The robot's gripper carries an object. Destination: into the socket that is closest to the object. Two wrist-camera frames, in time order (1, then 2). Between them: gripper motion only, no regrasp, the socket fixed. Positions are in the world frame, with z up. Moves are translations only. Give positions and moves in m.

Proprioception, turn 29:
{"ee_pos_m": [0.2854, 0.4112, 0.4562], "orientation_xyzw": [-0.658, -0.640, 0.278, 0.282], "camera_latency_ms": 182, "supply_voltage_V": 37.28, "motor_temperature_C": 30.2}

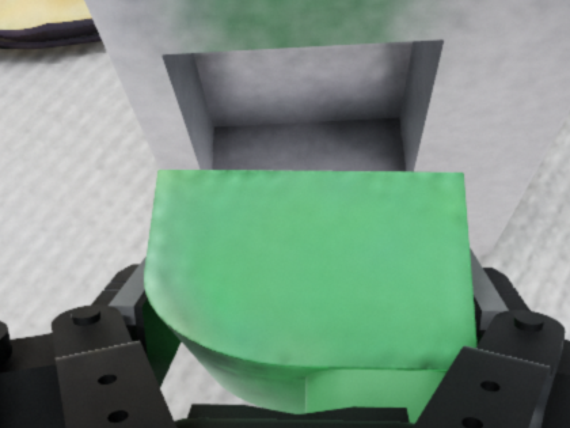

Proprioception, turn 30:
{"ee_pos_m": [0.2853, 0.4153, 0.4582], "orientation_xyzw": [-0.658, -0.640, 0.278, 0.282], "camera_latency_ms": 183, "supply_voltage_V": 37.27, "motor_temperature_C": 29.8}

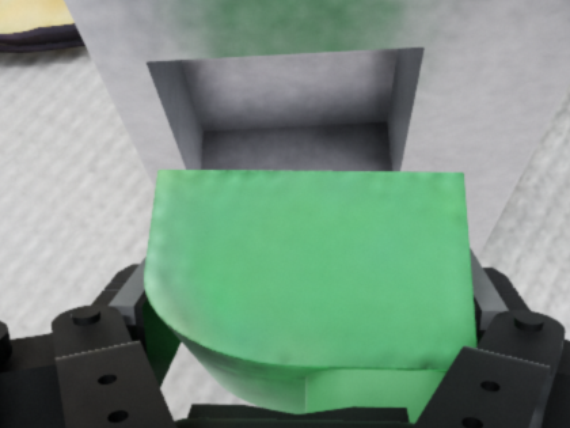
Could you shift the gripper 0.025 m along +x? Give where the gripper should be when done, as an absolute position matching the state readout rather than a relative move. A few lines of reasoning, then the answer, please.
Now at [0.2853, 0.4153, 0.4582]
Move by [0.0250, 0.0000, 0.0000]
x: 0.2853 + 0.0250 = 0.3103
y: 0.4153 + 0.0000 = 0.4153
z: 0.4582 + 0.0000 = 0.4582
=> [0.3103, 0.4153, 0.4582]
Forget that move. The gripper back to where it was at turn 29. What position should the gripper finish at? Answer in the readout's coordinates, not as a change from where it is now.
[0.2854, 0.4112, 0.4562]
